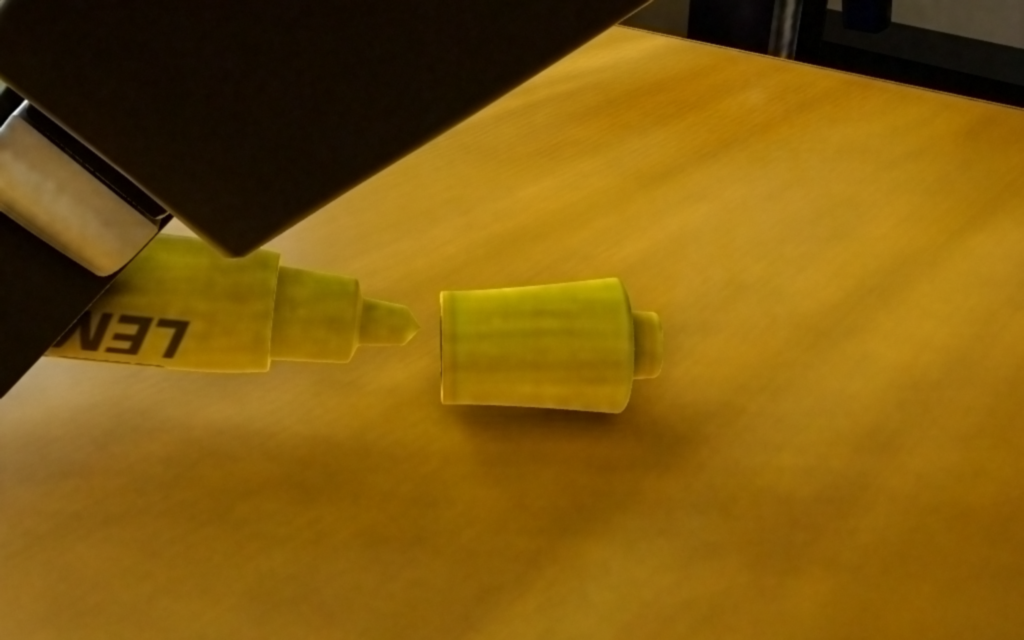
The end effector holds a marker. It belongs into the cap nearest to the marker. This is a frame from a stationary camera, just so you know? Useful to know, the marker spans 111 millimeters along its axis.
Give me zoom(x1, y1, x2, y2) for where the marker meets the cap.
zoom(200, 120, 550, 470)
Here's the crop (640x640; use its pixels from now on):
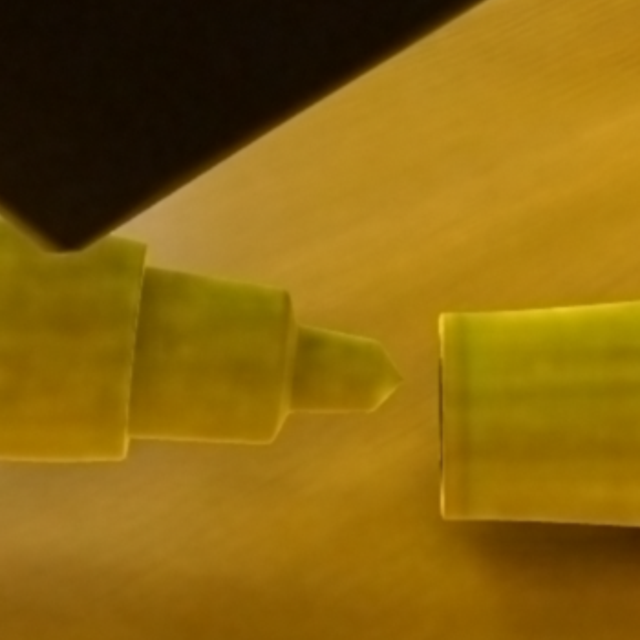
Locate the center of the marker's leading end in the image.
(403, 379)
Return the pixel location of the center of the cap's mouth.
(441, 416)
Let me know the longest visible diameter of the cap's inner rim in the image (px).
167 px
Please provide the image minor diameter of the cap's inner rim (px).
4 px
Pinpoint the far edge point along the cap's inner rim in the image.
(439, 415)
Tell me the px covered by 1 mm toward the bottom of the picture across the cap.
13.5
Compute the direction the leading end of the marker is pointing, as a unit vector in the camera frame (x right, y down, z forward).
[0.98, 0.11, 0.18]
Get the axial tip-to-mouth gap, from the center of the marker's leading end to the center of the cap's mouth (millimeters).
3 mm
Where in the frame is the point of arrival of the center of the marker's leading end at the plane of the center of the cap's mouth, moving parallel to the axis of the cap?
(441, 379)
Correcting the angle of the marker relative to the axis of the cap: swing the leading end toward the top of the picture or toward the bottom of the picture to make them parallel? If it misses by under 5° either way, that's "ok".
up
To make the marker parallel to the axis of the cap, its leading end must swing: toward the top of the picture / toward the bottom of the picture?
up
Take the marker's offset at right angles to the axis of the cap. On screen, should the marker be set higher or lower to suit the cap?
lower
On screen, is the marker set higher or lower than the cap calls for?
higher
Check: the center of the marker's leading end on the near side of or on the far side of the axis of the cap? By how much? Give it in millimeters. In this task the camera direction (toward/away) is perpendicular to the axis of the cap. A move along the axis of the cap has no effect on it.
Can't tell exactly from this view: somewhere between 20 mm to the near side and 4 mm to the far side. A closer look or another angle would help.
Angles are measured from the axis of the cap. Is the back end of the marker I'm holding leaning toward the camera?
Yes.
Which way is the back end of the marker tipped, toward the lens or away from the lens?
Toward the lens
